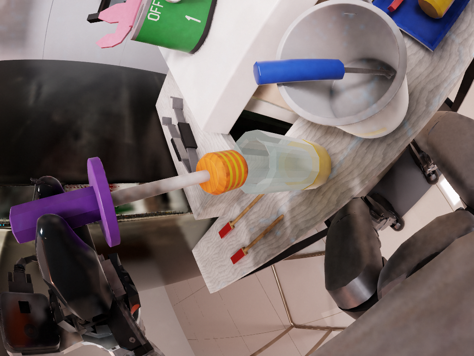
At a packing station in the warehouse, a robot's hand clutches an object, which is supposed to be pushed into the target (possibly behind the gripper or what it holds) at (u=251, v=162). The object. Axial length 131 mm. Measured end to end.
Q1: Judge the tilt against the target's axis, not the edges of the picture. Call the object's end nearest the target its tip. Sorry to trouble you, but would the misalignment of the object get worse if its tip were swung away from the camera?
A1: Yes

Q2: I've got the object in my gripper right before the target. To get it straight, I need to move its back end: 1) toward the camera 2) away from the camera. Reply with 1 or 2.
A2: 2

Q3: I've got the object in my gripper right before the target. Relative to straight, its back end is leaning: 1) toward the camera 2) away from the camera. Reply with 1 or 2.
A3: 1

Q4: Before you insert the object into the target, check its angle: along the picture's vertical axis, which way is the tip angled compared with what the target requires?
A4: Up

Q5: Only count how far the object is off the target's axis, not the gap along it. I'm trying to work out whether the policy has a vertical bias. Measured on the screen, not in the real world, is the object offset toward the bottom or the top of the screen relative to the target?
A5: Bottom
